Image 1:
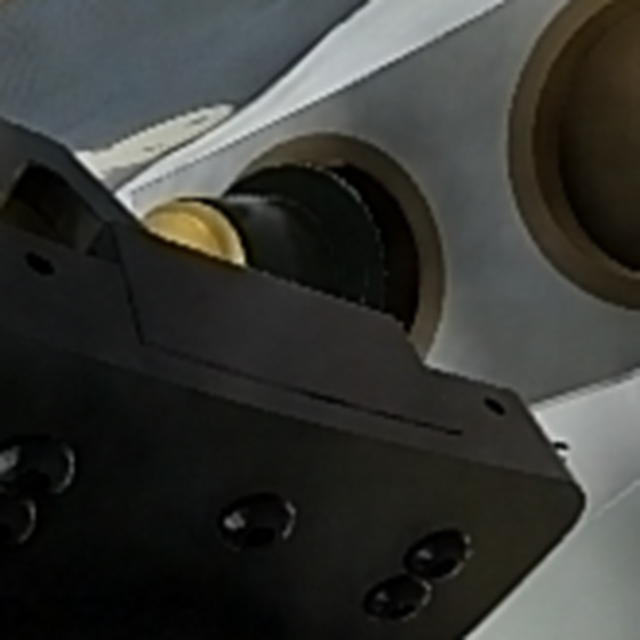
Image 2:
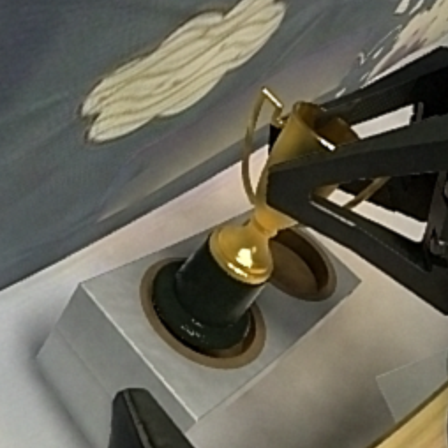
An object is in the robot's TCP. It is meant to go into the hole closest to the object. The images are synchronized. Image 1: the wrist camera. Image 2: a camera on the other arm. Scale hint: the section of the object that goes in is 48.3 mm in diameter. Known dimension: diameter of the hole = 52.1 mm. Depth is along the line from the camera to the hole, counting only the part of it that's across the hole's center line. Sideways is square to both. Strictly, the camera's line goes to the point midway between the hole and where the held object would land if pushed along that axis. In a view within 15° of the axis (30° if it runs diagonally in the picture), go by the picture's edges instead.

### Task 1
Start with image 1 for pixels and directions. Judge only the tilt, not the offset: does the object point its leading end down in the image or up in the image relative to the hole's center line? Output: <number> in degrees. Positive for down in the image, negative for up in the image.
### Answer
-1.7
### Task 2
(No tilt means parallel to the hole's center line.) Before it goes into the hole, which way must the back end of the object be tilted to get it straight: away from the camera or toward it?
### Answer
The back end must be tilted 1.7° away from the camera.
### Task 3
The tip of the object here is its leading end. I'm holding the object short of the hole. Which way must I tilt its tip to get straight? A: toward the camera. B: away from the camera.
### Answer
A
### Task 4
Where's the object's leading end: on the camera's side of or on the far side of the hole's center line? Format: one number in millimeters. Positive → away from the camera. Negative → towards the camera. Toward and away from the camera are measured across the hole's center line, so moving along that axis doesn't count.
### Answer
4.2
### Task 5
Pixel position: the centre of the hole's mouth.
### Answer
(310, 283)
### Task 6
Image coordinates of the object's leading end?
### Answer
(284, 279)
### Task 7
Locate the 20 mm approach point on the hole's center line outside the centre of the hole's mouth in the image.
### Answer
(248, 280)
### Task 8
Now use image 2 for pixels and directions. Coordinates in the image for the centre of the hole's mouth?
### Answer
(205, 309)
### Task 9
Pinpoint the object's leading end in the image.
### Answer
(201, 304)
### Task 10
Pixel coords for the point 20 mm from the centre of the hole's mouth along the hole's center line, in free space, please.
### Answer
(227, 279)
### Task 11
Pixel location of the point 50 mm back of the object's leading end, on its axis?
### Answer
(265, 222)
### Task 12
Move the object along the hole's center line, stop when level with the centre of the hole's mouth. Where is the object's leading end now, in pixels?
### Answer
(197, 309)
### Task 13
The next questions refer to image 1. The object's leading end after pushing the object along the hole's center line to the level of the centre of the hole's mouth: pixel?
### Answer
(294, 279)
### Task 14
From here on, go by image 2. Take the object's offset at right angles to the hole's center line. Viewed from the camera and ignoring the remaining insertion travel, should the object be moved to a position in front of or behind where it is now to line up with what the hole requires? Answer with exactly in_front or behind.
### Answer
behind
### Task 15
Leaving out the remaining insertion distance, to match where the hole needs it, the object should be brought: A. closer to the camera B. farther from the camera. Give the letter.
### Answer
B
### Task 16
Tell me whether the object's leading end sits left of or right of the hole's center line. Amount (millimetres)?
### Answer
left, 2.9 mm
